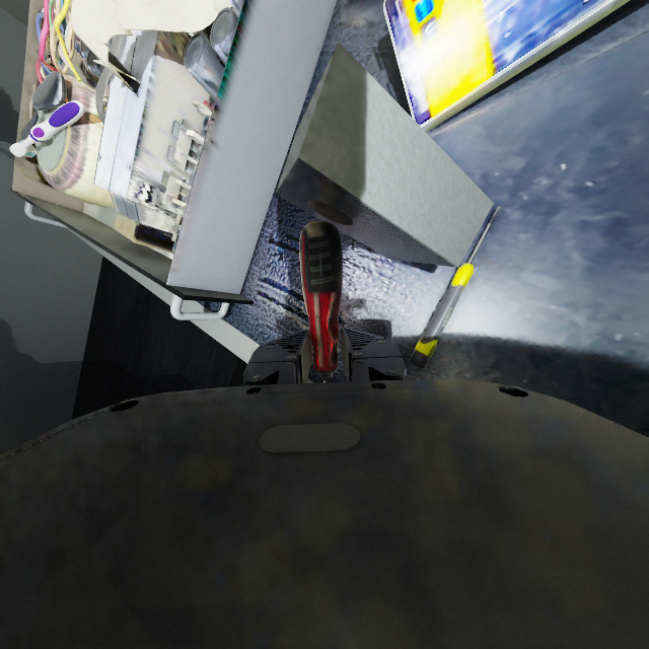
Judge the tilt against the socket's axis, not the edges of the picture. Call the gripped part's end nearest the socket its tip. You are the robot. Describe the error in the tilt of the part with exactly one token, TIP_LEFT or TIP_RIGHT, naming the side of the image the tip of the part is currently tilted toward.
TIP_LEFT
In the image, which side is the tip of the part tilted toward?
Left
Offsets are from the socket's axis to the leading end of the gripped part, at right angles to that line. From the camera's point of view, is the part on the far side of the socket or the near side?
The far side
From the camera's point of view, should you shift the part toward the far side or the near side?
The near side
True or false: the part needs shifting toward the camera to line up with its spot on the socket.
True
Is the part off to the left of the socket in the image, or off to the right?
It's off to the left.
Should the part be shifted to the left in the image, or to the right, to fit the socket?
It should be shifted to the right.
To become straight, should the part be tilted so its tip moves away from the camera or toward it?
It should be tilted so its tip moves toward the camera.
